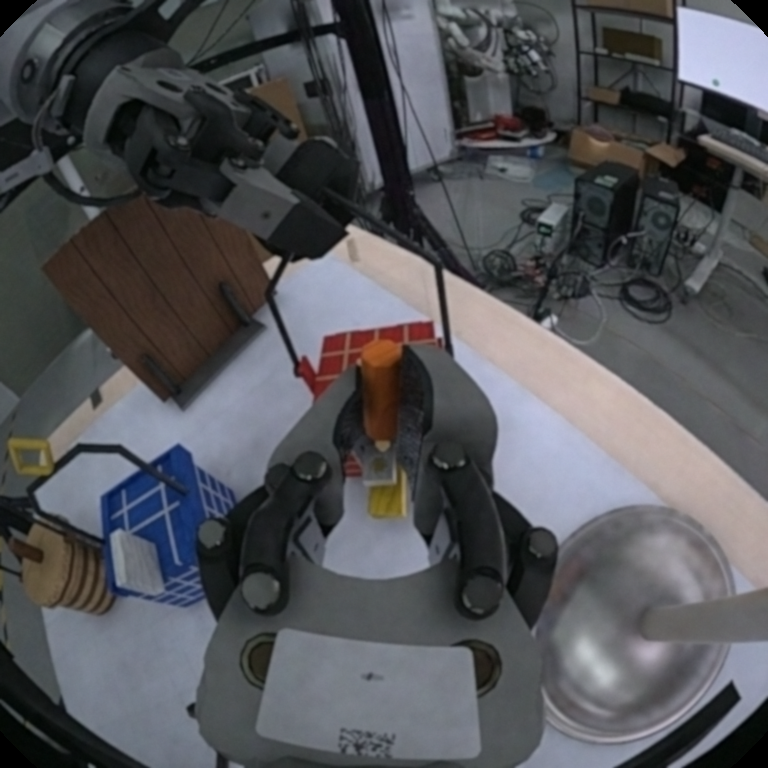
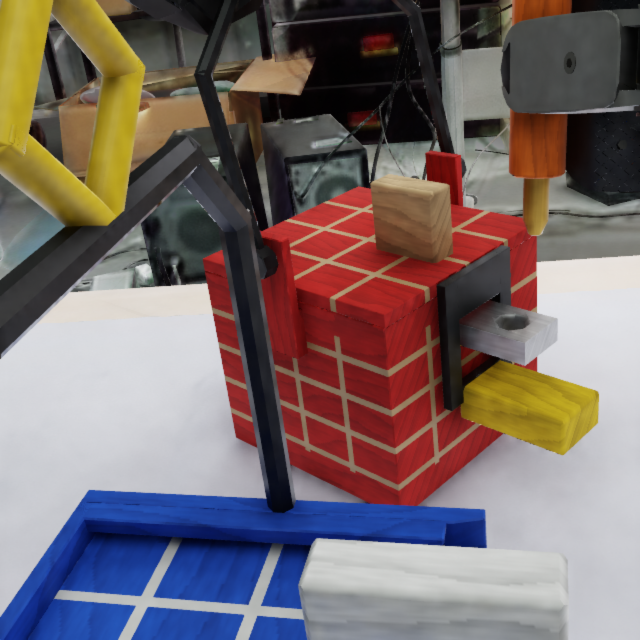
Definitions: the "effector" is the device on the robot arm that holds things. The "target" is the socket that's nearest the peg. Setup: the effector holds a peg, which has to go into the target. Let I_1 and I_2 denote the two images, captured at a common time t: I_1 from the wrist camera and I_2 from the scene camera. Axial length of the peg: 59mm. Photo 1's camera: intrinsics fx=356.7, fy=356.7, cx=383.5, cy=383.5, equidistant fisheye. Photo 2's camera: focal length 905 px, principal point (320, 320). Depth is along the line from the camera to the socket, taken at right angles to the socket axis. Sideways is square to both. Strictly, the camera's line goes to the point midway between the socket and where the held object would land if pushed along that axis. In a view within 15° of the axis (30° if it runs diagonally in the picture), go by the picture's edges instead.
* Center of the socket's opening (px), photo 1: (378, 464)
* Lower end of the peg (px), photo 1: (382, 448)
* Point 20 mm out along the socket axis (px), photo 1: (368, 447)
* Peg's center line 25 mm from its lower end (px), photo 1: (382, 414)
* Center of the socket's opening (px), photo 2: (512, 321)
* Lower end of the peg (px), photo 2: (534, 234)
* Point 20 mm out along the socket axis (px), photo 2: (510, 252)
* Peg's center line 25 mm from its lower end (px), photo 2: (537, 136)
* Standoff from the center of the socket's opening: 22.6 mm
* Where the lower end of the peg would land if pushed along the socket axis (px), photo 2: (535, 312)
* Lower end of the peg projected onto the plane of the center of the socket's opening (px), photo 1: (392, 467)

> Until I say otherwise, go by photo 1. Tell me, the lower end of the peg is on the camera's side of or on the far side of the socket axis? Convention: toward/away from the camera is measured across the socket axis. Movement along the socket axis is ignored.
Camera's side

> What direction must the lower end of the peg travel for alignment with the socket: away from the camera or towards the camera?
Away

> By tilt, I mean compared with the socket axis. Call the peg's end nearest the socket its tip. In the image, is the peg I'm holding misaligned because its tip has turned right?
No

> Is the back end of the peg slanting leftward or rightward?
It slants rightward.
